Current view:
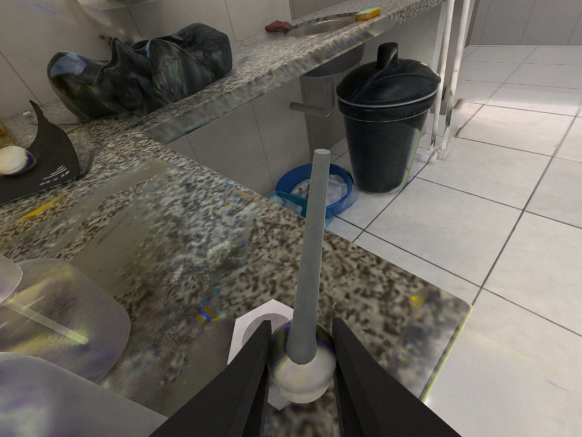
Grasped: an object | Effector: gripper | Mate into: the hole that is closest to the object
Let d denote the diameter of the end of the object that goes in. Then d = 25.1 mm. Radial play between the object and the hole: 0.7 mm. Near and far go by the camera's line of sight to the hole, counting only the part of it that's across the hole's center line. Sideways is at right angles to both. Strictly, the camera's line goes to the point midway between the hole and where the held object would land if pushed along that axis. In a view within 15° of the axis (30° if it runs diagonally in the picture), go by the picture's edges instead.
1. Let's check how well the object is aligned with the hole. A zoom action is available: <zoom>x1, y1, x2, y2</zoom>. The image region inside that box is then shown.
<zoom>170, 97, 510, 437</zoom>
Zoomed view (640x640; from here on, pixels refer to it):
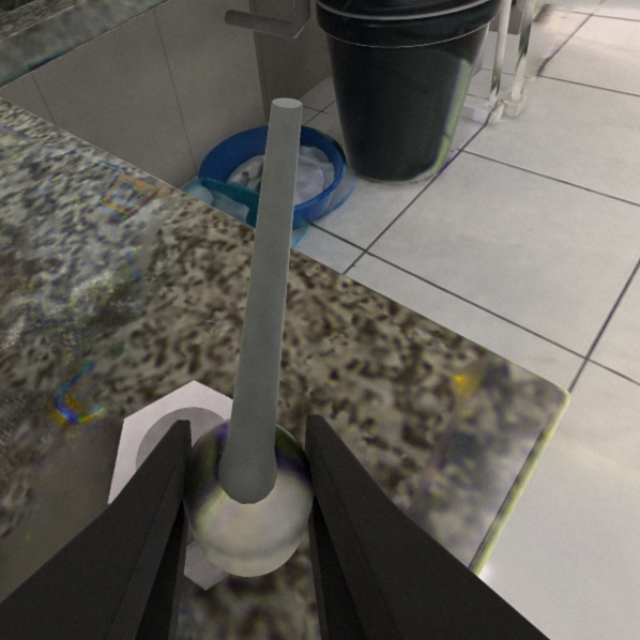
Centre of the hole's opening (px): (186, 456)
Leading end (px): (247, 507)
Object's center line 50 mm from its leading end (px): (248, 412)
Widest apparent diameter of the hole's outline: 111 px
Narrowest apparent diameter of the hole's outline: 97 px
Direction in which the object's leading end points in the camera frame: [0.03, 0.67, 0.74]
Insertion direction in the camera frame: [0.17, 0.72, 0.68]
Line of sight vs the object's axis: 13.8°
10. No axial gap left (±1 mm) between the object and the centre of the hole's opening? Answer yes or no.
No
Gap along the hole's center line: 9.0 mm
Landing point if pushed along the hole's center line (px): (252, 521)
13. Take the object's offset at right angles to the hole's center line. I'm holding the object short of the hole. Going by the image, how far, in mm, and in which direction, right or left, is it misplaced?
7.6 mm, right
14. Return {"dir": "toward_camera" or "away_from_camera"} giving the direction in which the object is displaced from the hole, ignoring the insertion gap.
{"dir": "toward_camera"}
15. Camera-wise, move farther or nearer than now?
Farther
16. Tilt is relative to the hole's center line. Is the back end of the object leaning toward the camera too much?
Yes
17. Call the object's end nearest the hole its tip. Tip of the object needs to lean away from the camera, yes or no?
No
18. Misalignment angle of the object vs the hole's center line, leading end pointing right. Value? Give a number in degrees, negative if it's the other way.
-5.2
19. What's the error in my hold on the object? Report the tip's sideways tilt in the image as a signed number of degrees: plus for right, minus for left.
-5.2°
